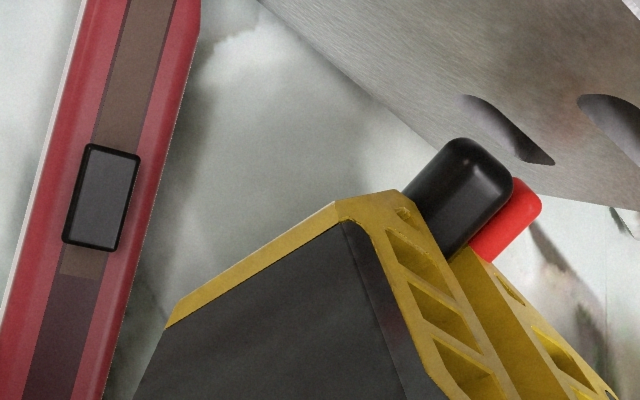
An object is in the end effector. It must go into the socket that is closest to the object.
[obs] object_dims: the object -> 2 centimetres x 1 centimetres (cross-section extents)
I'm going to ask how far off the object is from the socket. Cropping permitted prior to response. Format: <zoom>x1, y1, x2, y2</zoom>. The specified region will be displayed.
<zoom>360, 70, 640, 350</zoom>
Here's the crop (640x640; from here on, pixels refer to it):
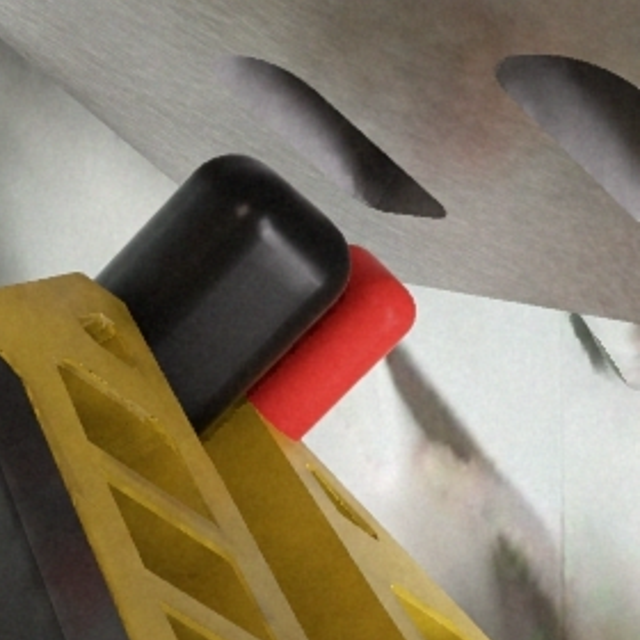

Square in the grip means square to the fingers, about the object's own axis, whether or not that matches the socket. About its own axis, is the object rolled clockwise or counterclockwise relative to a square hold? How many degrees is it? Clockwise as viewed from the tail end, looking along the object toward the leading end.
counterclockwise, 5 deg

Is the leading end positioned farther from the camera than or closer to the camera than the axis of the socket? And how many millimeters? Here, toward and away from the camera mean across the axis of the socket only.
closer, 0.5 mm

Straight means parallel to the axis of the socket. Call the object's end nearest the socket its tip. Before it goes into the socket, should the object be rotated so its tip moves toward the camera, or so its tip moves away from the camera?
It should be rotated so its tip moves away from the camera.

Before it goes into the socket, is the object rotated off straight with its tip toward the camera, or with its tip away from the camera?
It's rotated with its tip toward the camera.

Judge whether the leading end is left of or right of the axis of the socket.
right

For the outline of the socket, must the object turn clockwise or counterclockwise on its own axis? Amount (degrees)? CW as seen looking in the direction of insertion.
counterclockwise, 1 deg

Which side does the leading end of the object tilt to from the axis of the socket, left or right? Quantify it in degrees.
right, 13 deg

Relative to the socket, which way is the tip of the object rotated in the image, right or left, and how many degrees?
Right, 13 degrees
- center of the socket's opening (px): (324, 138)
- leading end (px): (332, 221)
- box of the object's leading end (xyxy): [241, 140, 428, 308]
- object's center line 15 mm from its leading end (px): (192, 364)
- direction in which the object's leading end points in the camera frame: [0.65, -0.72, -0.23]
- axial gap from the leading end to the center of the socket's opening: 5.4 mm
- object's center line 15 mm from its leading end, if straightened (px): (228, 391)
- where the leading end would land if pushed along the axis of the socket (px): (369, 160)
